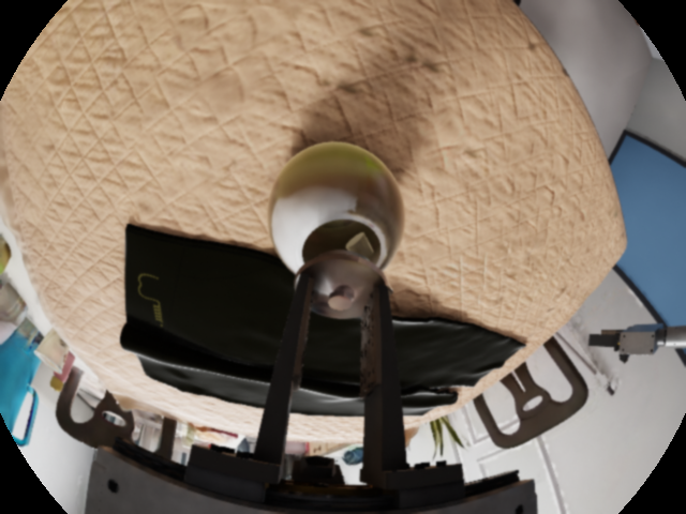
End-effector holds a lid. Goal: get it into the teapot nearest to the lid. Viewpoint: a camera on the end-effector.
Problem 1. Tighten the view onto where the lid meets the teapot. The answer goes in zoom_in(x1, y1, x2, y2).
zoom_in(270, 180, 430, 340)
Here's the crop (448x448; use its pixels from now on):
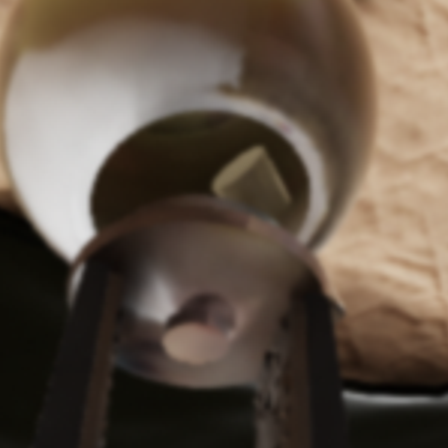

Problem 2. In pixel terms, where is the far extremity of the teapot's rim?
(212, 287)

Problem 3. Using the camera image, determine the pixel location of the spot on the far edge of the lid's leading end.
(210, 328)

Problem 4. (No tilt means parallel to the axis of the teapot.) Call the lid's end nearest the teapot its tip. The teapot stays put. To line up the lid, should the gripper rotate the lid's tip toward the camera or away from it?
Rotate the tip 4° away from the camera.

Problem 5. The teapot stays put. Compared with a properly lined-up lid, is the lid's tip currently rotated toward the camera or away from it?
The tip is rotated 4° toward the camera.

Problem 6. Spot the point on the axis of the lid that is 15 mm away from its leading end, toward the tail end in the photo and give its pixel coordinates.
(196, 332)

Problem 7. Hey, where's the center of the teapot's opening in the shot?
(201, 207)

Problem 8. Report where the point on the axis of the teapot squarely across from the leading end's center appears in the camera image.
(203, 222)

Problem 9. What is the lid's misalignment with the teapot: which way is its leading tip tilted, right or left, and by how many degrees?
Right, 8 degrees

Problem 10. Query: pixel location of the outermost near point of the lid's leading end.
(188, 195)

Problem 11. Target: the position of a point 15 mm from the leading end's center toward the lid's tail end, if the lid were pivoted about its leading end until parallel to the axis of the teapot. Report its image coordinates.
(208, 327)

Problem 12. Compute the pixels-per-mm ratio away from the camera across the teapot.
4.5

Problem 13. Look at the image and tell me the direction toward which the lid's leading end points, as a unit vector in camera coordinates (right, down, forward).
[0.04, -0.67, 0.74]

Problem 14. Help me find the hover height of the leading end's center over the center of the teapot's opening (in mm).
5 mm

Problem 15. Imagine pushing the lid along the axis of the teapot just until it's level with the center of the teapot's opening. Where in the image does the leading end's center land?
(198, 251)

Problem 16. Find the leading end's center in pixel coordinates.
(200, 268)

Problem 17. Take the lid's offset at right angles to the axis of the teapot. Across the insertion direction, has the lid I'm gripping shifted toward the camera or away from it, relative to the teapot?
It has shifted away from the camera.

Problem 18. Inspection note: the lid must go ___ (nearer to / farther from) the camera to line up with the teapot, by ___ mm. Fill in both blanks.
Nearer to, 10 mm

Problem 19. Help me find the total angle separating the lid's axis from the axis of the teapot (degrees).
9°
